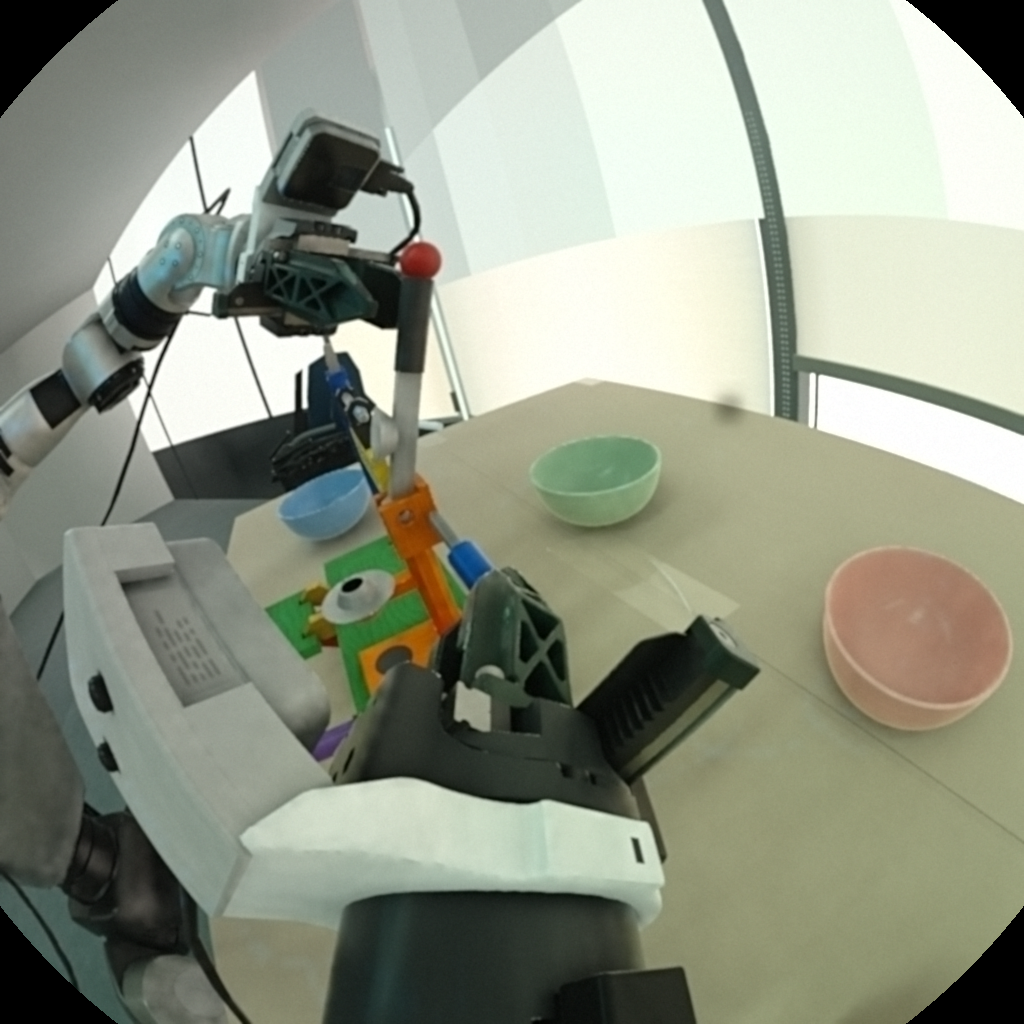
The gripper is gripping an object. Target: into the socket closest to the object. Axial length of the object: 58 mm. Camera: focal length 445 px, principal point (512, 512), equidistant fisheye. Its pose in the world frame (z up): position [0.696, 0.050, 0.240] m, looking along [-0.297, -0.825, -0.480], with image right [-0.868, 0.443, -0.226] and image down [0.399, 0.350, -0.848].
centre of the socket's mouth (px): (405, 518)
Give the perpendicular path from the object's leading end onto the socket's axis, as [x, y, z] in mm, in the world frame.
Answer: [10.8, 0.0, 1.9]
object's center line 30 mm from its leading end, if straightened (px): (456, 544)
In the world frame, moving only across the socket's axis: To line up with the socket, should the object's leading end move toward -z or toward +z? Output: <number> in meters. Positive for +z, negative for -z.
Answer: +0.002
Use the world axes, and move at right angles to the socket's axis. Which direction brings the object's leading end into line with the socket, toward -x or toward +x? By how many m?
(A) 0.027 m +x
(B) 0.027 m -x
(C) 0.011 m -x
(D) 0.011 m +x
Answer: D
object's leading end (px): (431, 514)
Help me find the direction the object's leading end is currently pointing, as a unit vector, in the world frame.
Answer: [0.08, -0.93, 0.37]
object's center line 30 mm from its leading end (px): (468, 562)
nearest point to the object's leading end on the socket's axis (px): (407, 520)
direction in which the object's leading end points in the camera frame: [-0.56, -0.60, 0.56]
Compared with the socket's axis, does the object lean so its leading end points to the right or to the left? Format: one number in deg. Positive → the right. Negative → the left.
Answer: -9
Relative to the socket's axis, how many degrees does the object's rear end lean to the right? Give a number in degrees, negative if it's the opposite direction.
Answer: +9
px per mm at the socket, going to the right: 2.3
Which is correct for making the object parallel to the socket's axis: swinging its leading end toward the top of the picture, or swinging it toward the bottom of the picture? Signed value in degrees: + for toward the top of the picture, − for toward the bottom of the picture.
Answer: -19
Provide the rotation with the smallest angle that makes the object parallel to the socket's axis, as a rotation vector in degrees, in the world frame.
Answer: [21, 0, -5]
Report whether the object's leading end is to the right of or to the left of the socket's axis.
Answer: right
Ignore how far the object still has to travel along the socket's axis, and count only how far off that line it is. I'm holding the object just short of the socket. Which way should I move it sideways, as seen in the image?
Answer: Left.
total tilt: 21 degrees
